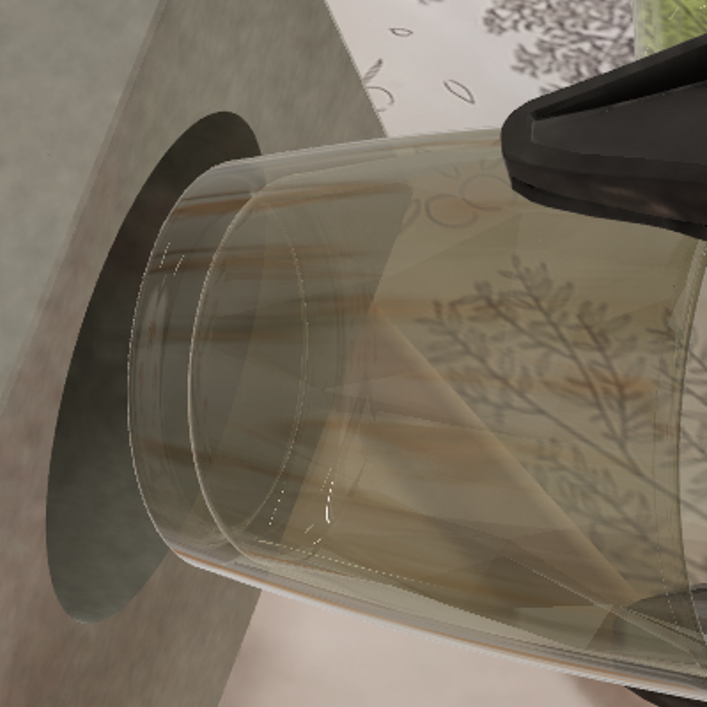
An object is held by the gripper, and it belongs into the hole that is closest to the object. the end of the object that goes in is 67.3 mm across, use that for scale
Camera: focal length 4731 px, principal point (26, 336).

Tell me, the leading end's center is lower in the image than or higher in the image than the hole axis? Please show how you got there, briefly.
Leading end at (219, 364), hole at (160, 368)
Gap along the axis ≈ 7.0 mm
Pushed straight in, it lands at (171, 350)
Its miss has a component of 20.6 px toward the top of the picture
Scale that way ≈ 7.53 px/mm
Offset = 20.6 / 7.53 = 2.7 mm
=> Higher

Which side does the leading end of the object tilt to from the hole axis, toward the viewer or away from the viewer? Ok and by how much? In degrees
Away, 9°

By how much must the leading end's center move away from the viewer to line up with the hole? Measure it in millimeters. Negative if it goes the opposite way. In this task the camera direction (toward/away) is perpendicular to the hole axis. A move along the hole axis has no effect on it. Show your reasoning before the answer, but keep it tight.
Leading end at (219, 364), hole at (160, 368)
Gap along the axis ≈ 7.0 mm
Pushed straight in, it lands at (171, 350)
Its miss has a component of 5.2 px away from the viewer
Scale that way ≈ 2.37 px/mm
Offset = 5.2 / 2.37 = 2.2 mm
=> -2.2

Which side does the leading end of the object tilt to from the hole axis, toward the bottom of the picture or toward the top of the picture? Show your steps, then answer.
Leading end at (219, 364)
50 mm back along its center line: (569, 391)
If it were straight, that would be at (574, 469)
The difference has a component of 73.2 px toward the top of the picture
At about 7.81 px/mm, that's 73.2 / 7.81 = 9.4 mm
Its rear end leans asin(9.4 / 50) = 11° that way, so its leading end points toward the bottom of the picture
=> Down
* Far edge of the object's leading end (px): (306, 384)
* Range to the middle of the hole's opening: 62.7 cm
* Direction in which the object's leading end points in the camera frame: [-0.87, -0.06, 0.48]
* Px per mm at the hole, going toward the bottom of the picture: 7.5
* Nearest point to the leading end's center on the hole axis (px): (208, 383)
